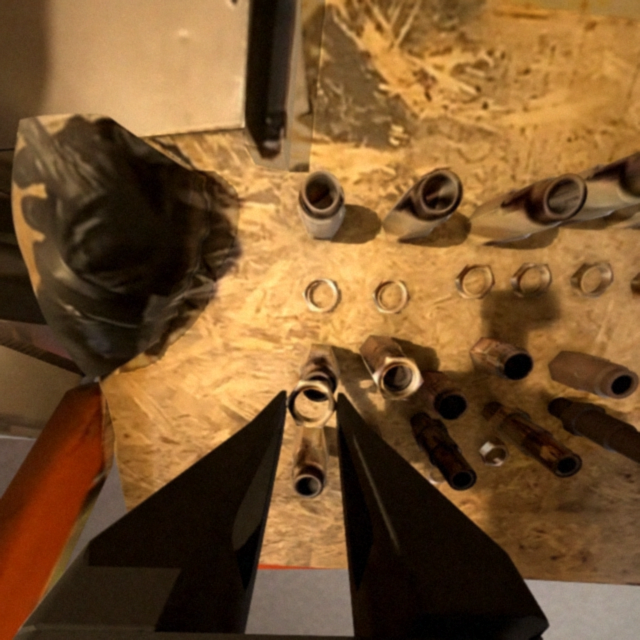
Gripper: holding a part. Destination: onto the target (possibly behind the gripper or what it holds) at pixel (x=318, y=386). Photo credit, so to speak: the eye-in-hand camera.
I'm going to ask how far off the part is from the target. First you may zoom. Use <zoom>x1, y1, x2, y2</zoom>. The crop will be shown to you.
<zoom>270, 320, 370, 420</zoom>
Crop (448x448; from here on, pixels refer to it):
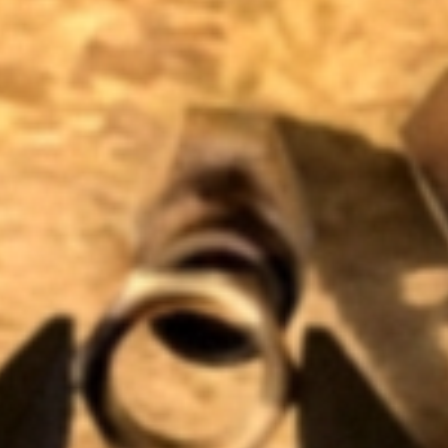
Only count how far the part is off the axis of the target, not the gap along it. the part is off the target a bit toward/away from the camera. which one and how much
away, 4.7 mm
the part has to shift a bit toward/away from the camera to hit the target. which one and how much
toward, 4.7 mm
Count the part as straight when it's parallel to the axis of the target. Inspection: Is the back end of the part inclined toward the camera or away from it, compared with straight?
The back end is inclined 5° toward the camera.
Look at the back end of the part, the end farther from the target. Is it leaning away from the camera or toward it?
Toward it
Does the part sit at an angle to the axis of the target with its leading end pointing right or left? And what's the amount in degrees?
left, 1°
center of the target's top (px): (218, 297)
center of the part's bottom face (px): (187, 367)
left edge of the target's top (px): (139, 293)
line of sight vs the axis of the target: 30°
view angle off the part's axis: 29°
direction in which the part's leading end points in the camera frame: [-0.01, -0.09, 1.00]
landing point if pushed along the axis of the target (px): (190, 328)
